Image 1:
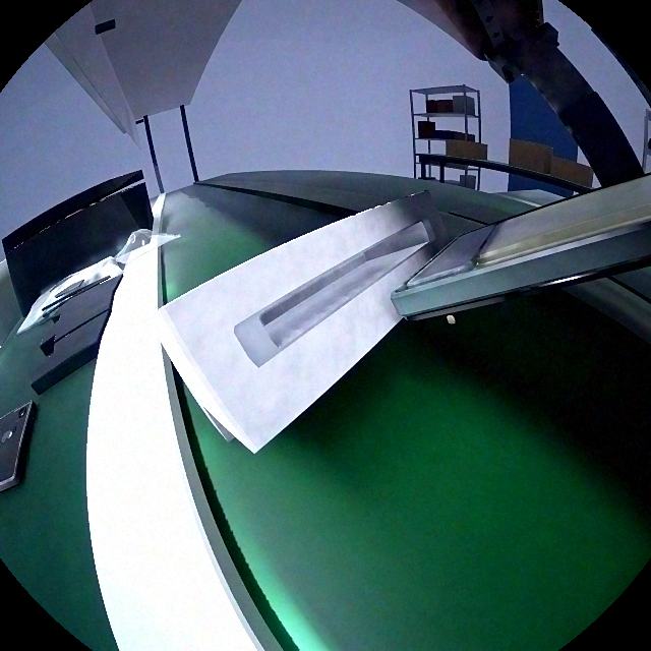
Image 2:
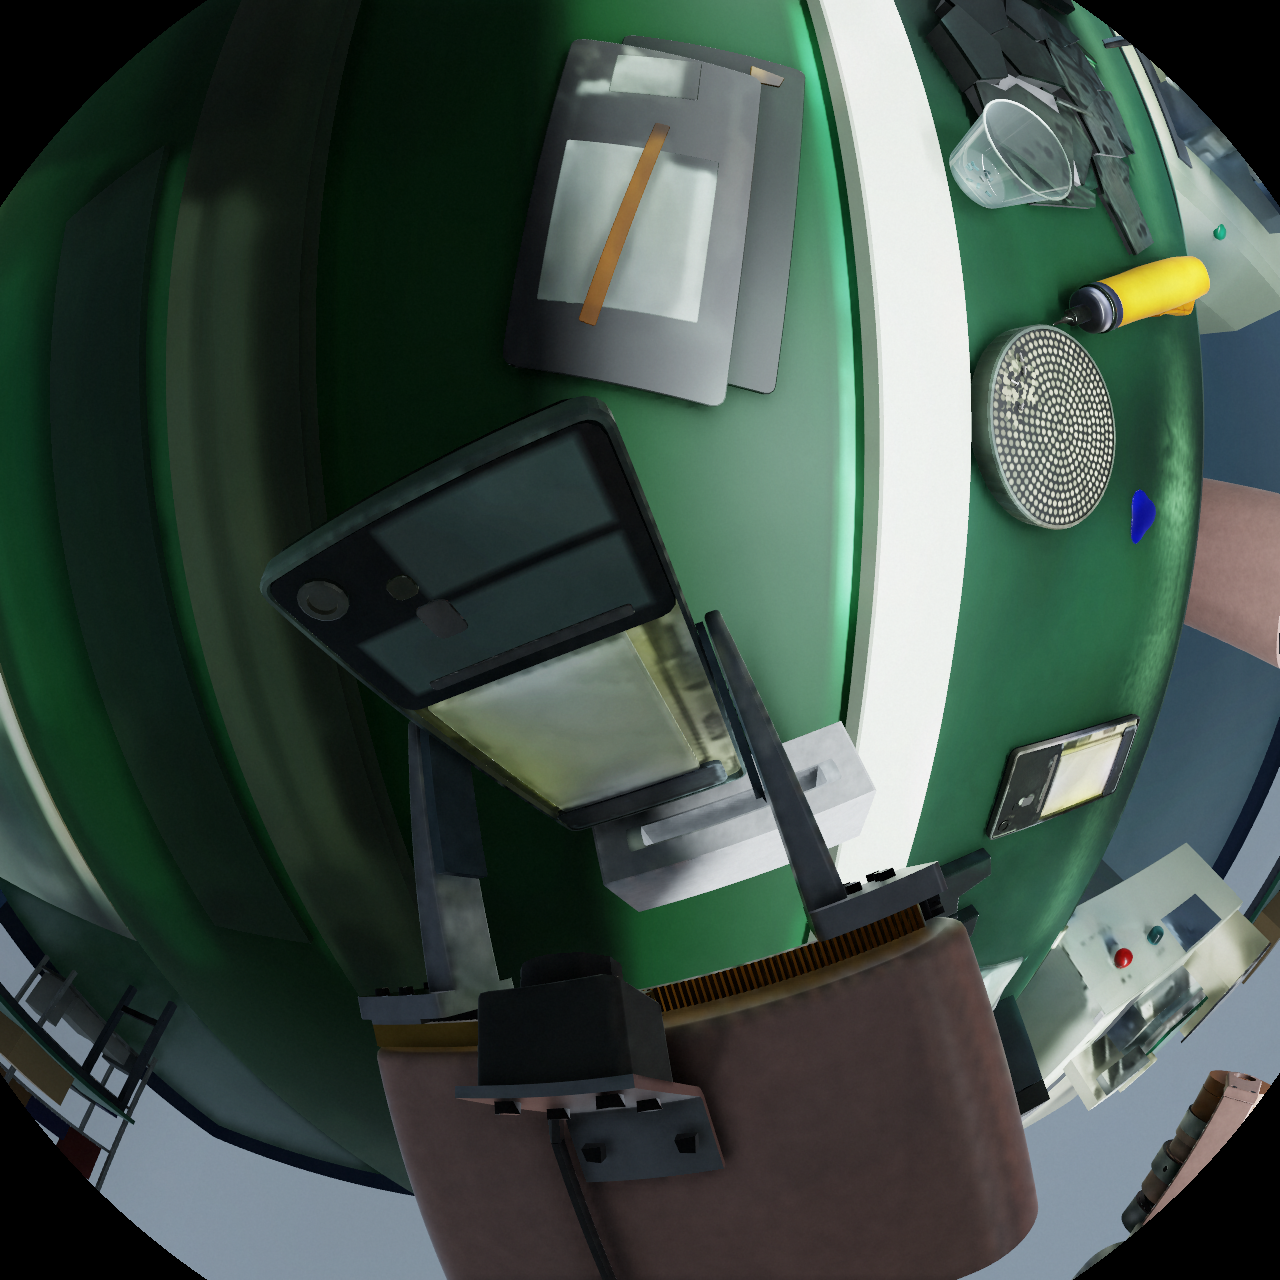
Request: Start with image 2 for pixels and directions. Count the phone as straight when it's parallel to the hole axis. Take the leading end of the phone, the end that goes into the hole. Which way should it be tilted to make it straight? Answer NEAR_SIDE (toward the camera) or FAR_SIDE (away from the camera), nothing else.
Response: NEAR_SIDE
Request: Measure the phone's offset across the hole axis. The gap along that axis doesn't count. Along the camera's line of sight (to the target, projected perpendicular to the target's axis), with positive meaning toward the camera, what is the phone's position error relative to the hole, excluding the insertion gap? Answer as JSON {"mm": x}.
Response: {"mm": -14.9}
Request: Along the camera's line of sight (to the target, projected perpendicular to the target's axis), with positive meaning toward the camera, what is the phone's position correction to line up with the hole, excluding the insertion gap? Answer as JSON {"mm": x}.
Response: {"mm": 14.9}
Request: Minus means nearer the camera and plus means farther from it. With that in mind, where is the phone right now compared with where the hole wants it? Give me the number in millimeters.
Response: +14.9 mm
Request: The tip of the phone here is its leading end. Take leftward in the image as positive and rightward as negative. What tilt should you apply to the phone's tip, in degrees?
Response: 4.7°
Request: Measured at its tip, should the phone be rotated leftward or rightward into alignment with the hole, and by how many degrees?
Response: Leftward, 4.7°
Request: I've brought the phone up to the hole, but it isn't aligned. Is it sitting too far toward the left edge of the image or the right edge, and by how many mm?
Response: The left edge, 27.7 mm
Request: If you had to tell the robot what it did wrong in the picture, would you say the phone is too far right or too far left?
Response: I'd say it's too far left.
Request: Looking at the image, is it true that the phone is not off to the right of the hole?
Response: Yes
